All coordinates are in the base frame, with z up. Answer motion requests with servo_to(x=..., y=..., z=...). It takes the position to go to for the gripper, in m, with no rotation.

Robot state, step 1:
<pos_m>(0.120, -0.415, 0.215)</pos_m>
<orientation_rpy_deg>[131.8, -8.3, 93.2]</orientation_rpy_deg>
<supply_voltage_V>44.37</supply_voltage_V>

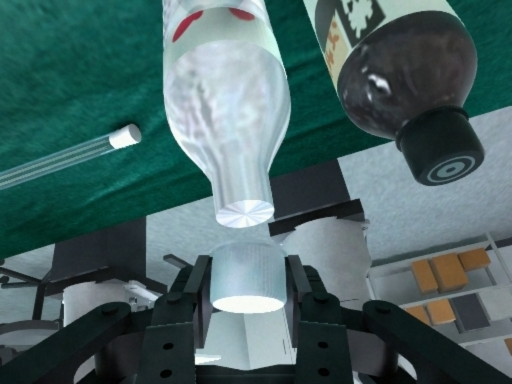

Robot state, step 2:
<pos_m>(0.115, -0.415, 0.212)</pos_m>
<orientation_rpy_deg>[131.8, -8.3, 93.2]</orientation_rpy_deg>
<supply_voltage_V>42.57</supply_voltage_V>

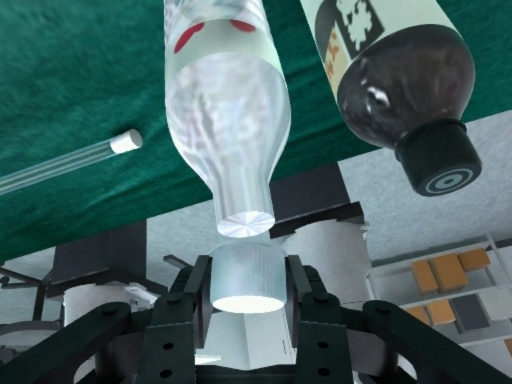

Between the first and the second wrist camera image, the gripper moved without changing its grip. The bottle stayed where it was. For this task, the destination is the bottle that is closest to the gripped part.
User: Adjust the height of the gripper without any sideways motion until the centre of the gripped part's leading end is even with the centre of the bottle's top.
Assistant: servo_to(x=0.115, y=-0.415, z=0.200)
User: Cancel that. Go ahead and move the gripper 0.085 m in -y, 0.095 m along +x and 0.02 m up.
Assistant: servo_to(x=0.210, y=-0.500, z=0.232)
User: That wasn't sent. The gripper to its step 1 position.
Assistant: servo_to(x=0.120, y=-0.415, z=0.215)
